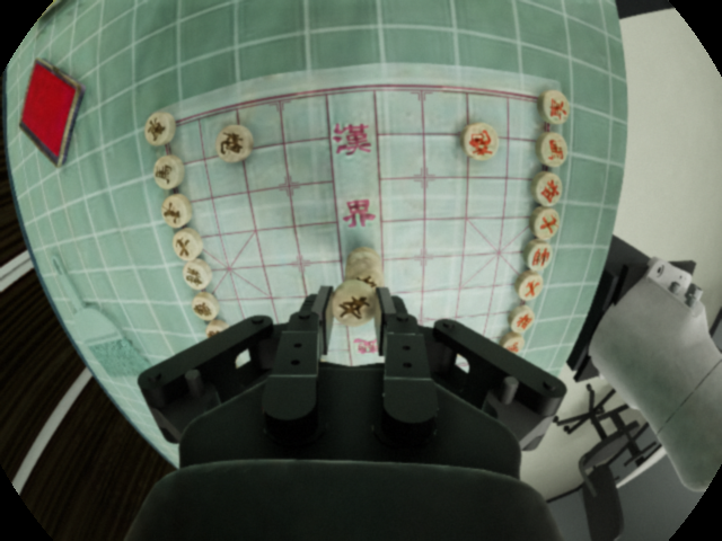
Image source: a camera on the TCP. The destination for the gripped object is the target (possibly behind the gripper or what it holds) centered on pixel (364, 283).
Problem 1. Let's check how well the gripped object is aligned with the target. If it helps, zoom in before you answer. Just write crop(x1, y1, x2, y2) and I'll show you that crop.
crop(280, 230, 400, 350)
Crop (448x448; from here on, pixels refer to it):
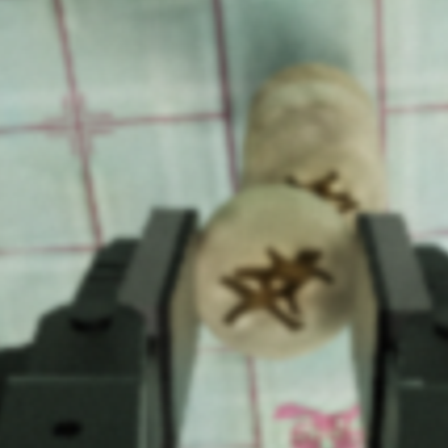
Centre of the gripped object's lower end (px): [276, 260]
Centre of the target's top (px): [313, 198]
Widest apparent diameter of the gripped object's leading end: 164 px
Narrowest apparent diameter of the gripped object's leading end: 151 px
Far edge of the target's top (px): [311, 260]
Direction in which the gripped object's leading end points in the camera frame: [-0.01, -0.28, 0.96]
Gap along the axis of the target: 19.7 mm
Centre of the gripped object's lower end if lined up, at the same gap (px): [314, 262]
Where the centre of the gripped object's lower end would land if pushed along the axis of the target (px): [279, 195]
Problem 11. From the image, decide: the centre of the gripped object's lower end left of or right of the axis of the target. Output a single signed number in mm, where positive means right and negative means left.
-5.8
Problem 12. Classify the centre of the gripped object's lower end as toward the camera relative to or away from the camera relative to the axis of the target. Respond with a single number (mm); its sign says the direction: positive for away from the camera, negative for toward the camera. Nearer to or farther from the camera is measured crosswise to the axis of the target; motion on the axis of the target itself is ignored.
-0.4
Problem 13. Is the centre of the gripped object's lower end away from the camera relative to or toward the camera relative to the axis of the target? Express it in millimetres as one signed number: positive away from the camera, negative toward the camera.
-0.4
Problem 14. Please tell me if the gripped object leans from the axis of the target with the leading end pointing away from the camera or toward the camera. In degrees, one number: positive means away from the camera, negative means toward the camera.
11
